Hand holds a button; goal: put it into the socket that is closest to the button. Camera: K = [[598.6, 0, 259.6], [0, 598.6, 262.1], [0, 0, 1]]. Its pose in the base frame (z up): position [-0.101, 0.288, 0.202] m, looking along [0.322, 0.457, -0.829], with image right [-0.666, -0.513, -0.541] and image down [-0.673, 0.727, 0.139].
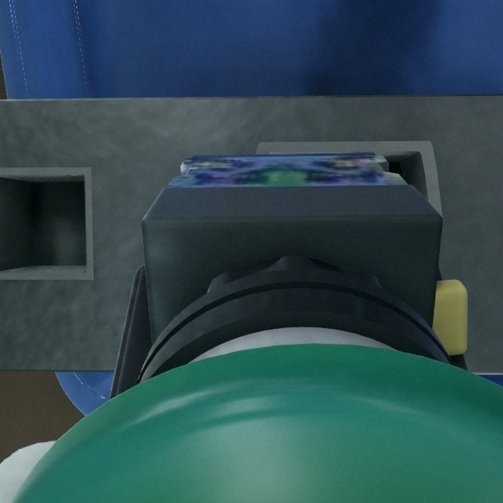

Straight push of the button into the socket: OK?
No. Tilt the button's rear end 17° toward the top of the picture, pivoting on its leading end. Move the button 14 mm to the right and 2 mm toward the top of the picture. Then push it straight in.
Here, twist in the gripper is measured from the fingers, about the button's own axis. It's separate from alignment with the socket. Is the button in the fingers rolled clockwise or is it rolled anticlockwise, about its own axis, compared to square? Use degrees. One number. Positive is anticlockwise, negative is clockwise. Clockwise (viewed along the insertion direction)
-1
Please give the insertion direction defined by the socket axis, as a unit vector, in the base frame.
[0.34, 0.39, -0.86]
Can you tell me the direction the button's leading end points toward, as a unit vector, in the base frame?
[0.53, 0.15, -0.83]
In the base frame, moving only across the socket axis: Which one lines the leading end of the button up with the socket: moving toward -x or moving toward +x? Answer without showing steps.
-x
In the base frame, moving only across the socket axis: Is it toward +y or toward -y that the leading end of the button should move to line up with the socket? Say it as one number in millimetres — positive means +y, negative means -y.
-9
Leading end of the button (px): (283, 234)
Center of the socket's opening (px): (343, 223)
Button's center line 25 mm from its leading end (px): (287, 293)
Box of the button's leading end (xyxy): [184, 152, 384, 307]
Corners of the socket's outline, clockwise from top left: (258, 152), (431, 151), (428, 293), (258, 293)
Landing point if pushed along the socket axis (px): (283, 231)
